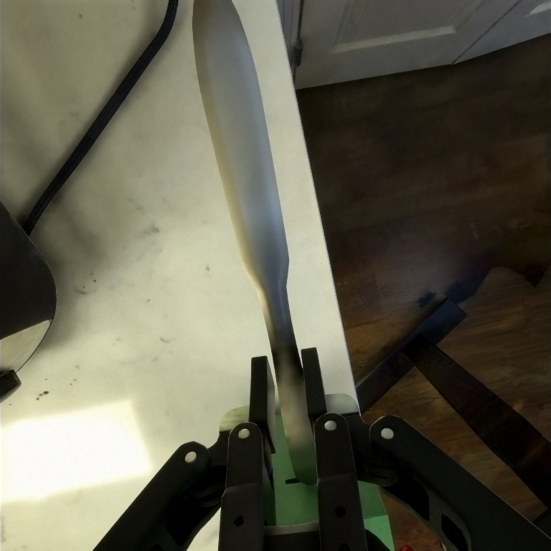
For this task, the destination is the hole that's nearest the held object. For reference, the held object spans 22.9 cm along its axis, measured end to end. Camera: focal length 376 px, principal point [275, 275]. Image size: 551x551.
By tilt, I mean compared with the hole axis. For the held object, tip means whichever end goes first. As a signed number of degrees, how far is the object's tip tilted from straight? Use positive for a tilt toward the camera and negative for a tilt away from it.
-15.0°
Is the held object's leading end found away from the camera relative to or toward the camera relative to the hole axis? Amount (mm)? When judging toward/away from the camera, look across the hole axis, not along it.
6 mm toward
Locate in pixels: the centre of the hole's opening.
[300, 479]
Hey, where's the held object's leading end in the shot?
[312, 482]
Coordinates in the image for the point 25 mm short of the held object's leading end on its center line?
[305, 450]
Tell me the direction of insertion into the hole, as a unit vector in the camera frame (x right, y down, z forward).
[0.21, 0.97, 0.14]
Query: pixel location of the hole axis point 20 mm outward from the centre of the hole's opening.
[293, 447]
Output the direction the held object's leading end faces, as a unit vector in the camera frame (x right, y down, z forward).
[0.18, 0.90, 0.39]
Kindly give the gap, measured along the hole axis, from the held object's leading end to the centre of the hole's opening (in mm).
1
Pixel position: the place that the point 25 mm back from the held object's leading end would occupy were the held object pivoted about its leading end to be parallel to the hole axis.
[302, 441]
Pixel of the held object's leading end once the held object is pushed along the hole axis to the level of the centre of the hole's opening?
[312, 484]
